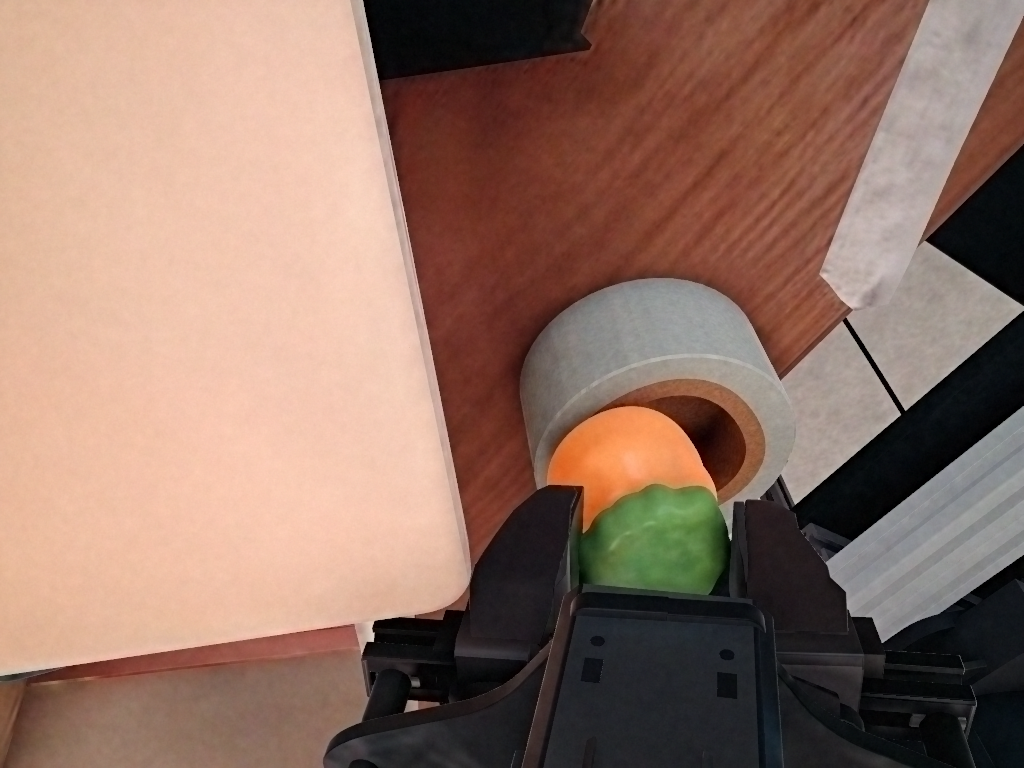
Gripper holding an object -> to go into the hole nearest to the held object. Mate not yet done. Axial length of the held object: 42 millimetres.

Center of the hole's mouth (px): (665, 458)
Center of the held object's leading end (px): (626, 479)
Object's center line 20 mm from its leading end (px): (640, 518)
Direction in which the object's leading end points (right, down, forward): [-0.04, -0.34, 0.94]
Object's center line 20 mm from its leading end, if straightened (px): (644, 543)
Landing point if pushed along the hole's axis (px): (619, 455)
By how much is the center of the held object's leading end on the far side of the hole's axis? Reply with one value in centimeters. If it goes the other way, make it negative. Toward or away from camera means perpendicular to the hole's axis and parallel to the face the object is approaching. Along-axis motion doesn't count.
-0.6
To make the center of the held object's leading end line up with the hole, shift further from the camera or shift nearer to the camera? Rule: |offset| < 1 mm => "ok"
Further
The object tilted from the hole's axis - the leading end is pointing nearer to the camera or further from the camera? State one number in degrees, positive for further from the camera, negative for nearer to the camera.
20.7
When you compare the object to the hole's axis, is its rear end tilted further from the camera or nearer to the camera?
Nearer
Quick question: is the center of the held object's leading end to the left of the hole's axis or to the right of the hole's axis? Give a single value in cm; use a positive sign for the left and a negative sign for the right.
1.1
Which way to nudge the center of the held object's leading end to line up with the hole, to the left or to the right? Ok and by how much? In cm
Right, 1.1 cm
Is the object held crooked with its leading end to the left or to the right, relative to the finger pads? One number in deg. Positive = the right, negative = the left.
-10.0
